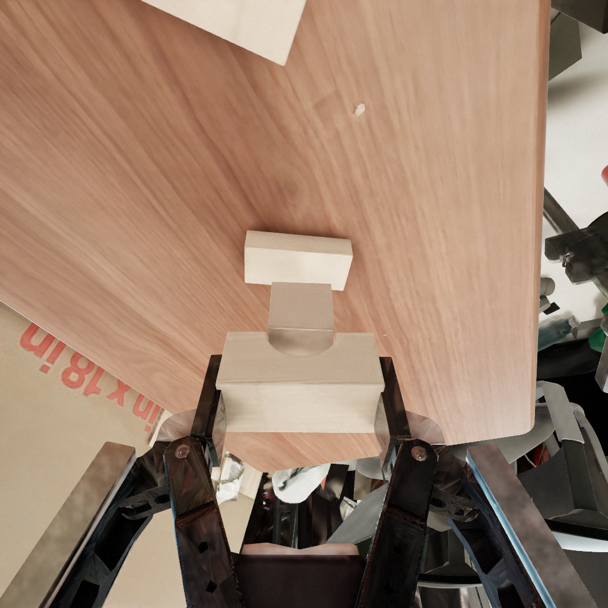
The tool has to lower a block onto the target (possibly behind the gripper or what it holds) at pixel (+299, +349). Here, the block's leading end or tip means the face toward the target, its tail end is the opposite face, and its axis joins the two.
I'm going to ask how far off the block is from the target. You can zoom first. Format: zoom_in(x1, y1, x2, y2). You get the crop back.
zoom_in(190, 300, 410, 520)
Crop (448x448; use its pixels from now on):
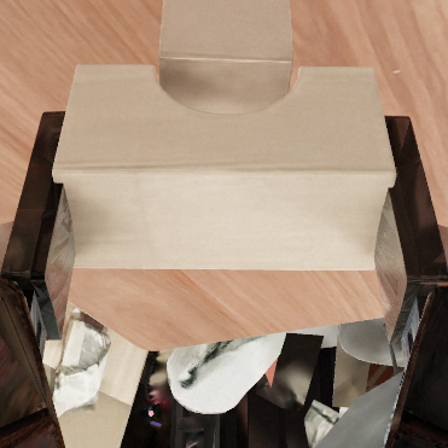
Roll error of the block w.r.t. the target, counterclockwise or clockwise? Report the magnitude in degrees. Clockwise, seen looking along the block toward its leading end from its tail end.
Counterclockwise, 1.5°
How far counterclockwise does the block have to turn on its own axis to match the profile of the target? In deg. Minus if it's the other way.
-1.5
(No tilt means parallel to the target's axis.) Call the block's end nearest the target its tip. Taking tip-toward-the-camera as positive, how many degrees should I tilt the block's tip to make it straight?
10.8 degrees
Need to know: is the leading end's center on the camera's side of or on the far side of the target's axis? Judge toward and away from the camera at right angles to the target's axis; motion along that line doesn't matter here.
Camera's side
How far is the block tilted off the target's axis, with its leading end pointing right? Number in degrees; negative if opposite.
-0.2
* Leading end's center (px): x=224, y=114
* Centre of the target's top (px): x=223, y=101
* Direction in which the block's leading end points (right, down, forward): [0.00, -0.60, 0.80]
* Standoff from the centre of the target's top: 6.7 mm
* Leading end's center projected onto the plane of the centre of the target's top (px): x=225, y=89
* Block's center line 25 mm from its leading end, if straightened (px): x=223, y=221
